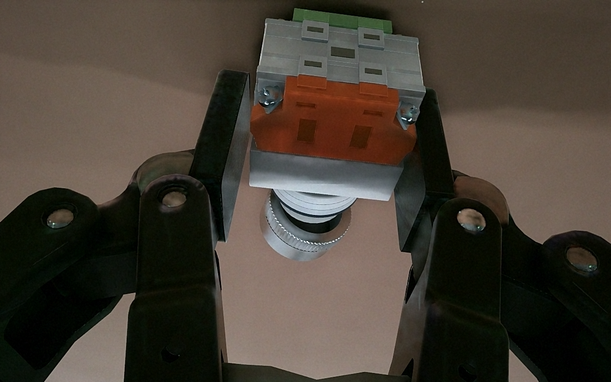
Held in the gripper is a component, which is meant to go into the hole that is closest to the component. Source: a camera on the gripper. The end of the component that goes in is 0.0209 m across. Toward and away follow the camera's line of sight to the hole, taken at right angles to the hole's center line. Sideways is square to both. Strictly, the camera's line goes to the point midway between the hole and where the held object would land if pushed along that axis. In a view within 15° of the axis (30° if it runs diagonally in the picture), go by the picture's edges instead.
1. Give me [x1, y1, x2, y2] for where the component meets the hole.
[180, 0, 470, 290]
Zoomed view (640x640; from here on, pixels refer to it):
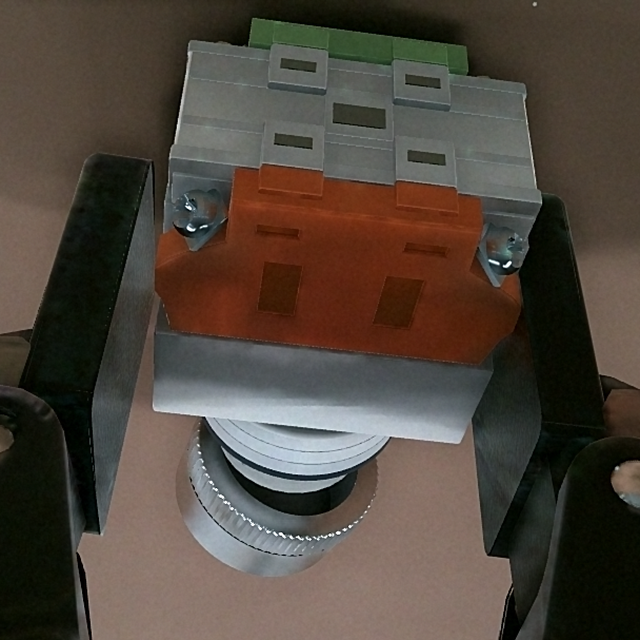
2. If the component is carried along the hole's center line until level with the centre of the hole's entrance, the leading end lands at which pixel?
(279, 447)
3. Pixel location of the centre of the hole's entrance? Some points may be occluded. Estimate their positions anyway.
(291, 451)
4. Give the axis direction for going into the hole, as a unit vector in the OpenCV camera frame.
[-0.34, 0.54, 0.77]
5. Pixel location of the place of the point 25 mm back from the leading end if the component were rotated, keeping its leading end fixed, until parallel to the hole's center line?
(362, 324)
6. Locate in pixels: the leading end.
(290, 431)
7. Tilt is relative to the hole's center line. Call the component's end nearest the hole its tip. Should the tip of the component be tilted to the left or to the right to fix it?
The tip should be tilted to the left.
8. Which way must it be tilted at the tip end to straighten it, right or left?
left
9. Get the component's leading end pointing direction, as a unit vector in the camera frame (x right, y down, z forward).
[-0.11, 0.57, 0.81]
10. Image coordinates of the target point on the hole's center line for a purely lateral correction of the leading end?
(301, 435)
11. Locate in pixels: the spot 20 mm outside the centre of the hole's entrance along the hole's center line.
(345, 372)
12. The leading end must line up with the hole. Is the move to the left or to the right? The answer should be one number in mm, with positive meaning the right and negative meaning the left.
1.7
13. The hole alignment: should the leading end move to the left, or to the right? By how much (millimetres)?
1.7 mm right
